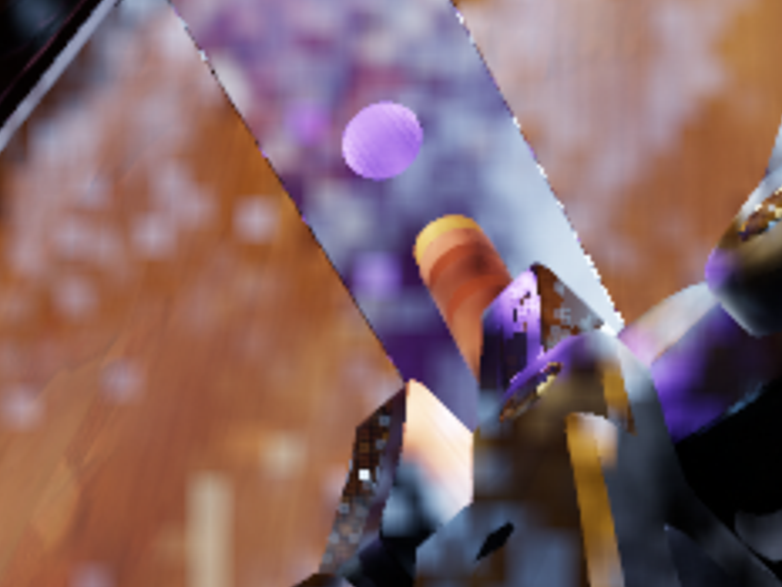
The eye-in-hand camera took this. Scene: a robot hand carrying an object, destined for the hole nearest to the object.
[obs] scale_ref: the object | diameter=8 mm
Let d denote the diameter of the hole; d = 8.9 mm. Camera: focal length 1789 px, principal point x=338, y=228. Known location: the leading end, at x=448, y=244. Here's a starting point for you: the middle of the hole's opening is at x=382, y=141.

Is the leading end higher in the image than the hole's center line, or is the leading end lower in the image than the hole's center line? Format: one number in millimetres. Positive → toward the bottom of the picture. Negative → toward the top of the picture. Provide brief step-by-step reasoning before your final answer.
Leading end at x=448, y=244, hole at x=382, y=141
Gap along the axis ≈ 13.6 mm
Pushed straight in, it lands at x=413, y=195
Its miss has a component of 57.3 px toward the bottom of the picture
Scale that way ≈ 8.41 px/mm
Offset = 57.3 / 8.41 = 6.8 mm
Answer: 6.8
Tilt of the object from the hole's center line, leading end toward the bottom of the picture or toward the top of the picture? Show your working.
Leading end at x=448, y=244
10 mm back along its center line: x=478, y=297
If it were straight, that would be at x=477, y=285
The difference has a component of 12.9 px toward the bottom of the picture
At about 9.02 px/mm, that's 12.9 / 9.02 = 1.4 mm
Its tail end leans asin(1.4 / 10) = 8° that way, so its leading end points toward the top of the picture
Answer: Up
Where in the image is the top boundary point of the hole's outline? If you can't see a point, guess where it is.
x=383, y=102
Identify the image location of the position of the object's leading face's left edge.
x=413, y=248
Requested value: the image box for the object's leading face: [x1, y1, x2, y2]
[413, 213, 483, 275]
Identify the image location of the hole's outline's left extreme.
x=342, y=144
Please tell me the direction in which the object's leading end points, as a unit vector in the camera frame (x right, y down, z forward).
[-0.24, -0.52, 0.82]
